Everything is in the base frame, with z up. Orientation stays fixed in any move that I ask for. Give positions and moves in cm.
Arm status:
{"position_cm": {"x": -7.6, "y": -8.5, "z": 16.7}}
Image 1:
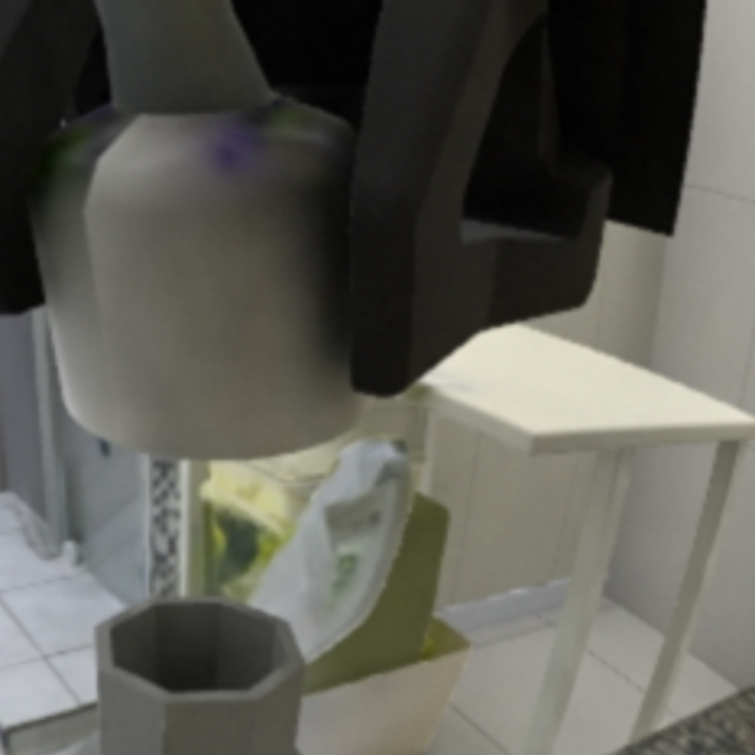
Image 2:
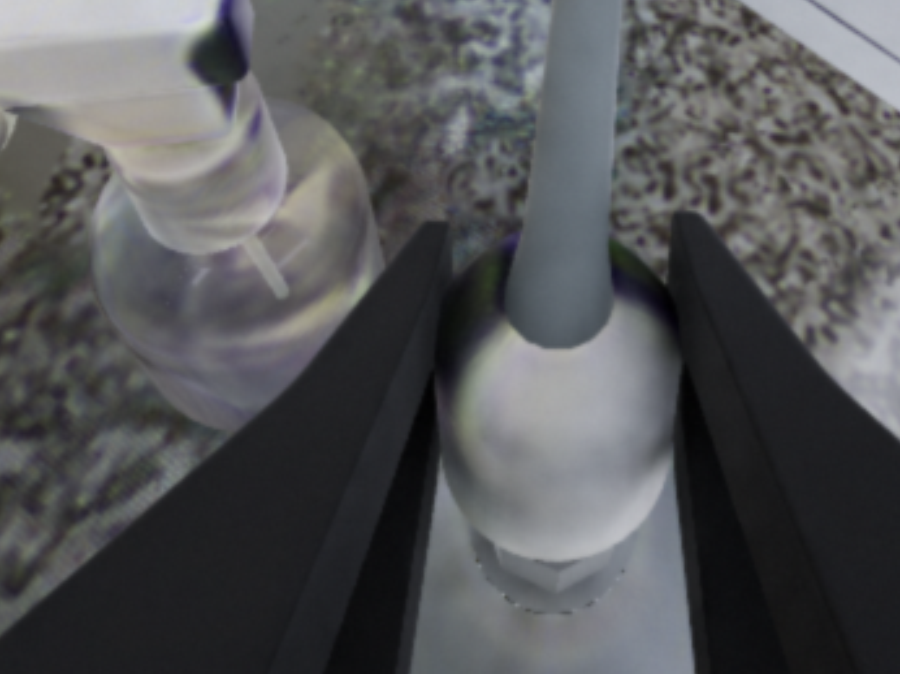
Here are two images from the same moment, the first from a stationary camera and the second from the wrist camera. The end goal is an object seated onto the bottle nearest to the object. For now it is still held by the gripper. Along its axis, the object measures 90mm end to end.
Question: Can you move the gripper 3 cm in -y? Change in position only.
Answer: {"x": 0.0, "y": -3.0, "z": 0.0}
